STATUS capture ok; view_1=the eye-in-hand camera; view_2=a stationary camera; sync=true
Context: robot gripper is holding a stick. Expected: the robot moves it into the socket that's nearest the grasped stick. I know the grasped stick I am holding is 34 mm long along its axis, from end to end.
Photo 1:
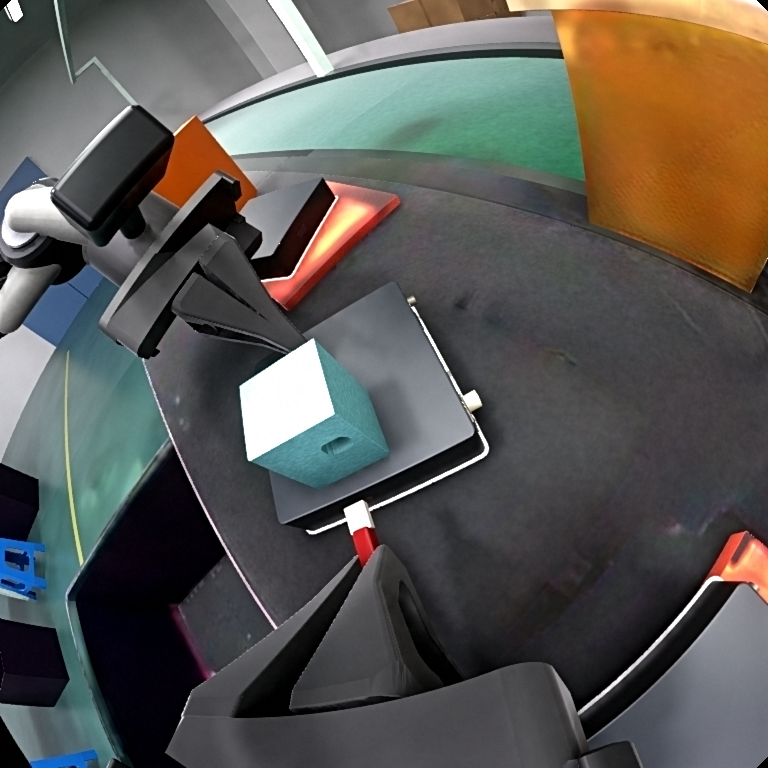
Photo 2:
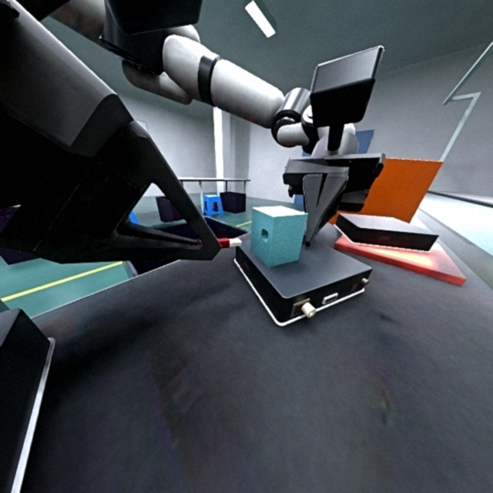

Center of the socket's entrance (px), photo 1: (337, 446)
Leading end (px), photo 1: (355, 505)
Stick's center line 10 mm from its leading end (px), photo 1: (363, 530)
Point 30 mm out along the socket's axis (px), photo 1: (359, 519)
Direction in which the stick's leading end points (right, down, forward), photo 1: [-0.30, -0.71, 0.64]
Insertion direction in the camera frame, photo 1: [-0.31, -0.76, 0.57]
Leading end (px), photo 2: (239, 242)
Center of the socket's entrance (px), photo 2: (264, 235)
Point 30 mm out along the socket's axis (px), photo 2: (233, 239)
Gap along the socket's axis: 23.5 mm
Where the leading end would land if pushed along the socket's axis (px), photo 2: (263, 238)
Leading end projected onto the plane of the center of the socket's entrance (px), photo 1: (338, 450)

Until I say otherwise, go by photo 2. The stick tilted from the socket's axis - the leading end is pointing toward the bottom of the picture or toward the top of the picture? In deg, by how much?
4 degrees down

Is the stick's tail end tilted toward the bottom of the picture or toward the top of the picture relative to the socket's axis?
Up

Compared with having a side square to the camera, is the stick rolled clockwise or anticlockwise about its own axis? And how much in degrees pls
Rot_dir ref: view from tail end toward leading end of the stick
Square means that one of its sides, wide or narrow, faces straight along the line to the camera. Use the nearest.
Can't tell exactly from this view: probably between 63 degrees clockwise and 13 degrees clockwise. I'd look again from closer, or from another side.

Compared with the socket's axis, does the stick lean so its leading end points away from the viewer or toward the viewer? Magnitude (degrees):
3 degrees away

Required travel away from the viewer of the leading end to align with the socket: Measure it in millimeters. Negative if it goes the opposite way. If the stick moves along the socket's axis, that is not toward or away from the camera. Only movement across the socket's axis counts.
-3.0
